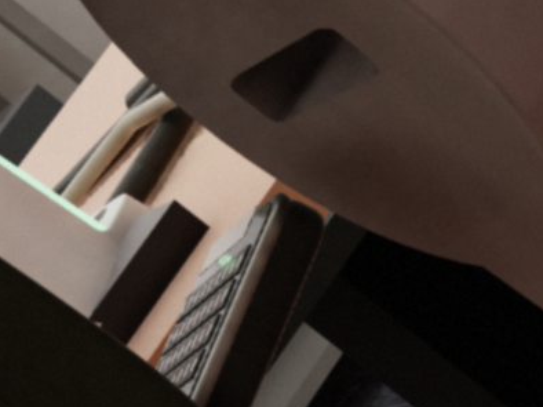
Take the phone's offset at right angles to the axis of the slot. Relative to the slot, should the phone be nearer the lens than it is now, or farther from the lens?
Nearer

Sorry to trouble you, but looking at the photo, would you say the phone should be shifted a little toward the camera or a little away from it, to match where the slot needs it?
toward

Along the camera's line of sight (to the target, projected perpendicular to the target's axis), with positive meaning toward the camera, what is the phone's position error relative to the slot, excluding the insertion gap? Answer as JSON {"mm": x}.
{"mm": -28.9}

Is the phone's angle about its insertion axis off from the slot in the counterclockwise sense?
Yes.

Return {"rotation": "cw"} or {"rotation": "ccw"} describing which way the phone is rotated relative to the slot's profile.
{"rotation": "ccw"}

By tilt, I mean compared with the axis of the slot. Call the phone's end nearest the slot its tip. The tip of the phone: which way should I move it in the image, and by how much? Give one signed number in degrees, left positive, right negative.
-11°

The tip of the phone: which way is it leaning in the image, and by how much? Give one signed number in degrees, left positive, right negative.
11°

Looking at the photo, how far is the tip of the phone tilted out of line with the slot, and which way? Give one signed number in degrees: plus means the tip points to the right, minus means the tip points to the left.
-11°

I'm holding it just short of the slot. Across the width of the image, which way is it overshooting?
To the right.
